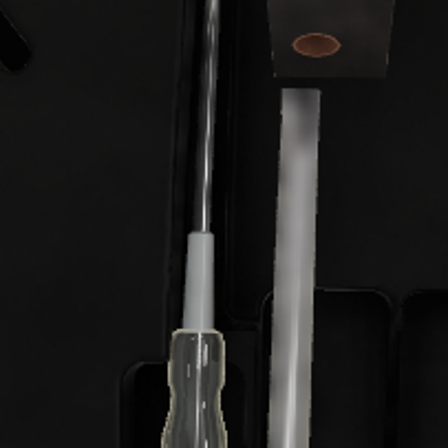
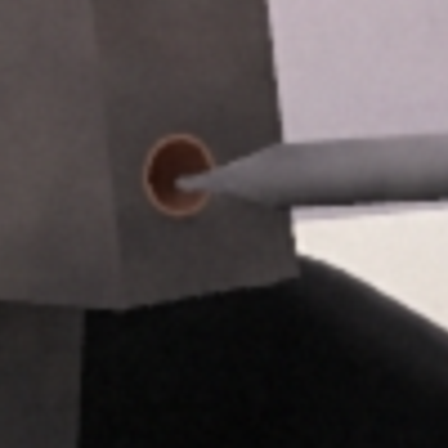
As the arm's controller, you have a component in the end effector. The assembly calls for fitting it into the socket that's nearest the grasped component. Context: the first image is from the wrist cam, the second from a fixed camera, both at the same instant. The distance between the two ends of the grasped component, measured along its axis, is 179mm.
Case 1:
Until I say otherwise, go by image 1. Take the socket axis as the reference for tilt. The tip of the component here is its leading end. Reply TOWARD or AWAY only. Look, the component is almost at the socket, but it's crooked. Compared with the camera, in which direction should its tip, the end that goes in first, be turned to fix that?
TOWARD
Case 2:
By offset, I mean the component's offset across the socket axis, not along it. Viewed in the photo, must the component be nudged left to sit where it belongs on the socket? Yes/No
No
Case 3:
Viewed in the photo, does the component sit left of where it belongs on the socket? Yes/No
Yes
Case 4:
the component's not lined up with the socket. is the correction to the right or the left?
to the right
